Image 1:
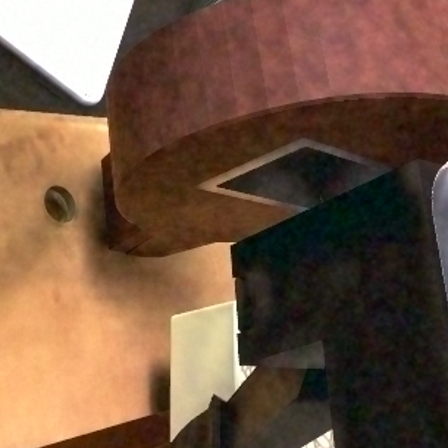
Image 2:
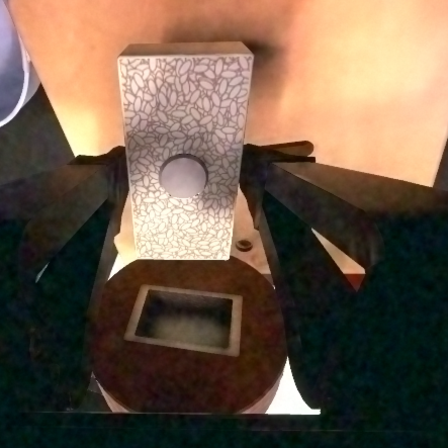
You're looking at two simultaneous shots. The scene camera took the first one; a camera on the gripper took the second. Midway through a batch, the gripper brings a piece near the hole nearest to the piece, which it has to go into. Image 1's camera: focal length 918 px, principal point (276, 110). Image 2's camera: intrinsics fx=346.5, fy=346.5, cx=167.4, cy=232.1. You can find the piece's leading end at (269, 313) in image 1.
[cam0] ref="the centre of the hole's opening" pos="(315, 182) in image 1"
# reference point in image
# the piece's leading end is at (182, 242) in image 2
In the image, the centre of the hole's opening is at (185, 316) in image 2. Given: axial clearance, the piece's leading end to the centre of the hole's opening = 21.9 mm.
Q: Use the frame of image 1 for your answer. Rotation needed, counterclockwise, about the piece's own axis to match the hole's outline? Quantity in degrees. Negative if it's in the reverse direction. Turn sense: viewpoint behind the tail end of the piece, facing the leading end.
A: -10
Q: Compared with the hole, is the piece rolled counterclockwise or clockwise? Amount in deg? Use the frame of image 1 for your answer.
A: 10° counterclockwise
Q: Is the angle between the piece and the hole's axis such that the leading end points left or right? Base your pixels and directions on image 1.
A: Right
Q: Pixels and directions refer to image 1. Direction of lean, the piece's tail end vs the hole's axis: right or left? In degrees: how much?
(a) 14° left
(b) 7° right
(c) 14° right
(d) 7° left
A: d
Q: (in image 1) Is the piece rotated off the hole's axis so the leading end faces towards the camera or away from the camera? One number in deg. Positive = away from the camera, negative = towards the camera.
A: -2
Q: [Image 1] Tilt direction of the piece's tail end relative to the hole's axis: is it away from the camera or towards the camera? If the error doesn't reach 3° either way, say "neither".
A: neither
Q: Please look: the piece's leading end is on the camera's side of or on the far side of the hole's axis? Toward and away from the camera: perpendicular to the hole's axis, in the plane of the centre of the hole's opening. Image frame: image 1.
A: Far side
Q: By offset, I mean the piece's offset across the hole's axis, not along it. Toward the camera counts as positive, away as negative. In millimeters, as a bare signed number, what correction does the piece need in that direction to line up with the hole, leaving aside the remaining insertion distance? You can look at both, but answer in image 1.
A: 14.7
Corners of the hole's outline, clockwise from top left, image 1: (214, 186), (305, 146), (409, 178), (323, 211)
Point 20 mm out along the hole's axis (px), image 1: (333, 277)
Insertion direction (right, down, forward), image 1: [-0.15, -0.90, 0.40]
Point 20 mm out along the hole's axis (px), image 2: (182, 284)
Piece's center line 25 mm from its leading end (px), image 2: (183, 187)
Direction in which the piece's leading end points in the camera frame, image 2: [0.01, 0.81, 0.58]
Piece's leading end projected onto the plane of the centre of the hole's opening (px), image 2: (184, 278)
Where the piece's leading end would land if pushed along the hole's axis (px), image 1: (253, 214)
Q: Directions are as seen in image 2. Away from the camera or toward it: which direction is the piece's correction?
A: Toward the camera.
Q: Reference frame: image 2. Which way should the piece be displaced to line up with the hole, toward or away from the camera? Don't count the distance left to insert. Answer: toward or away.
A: toward
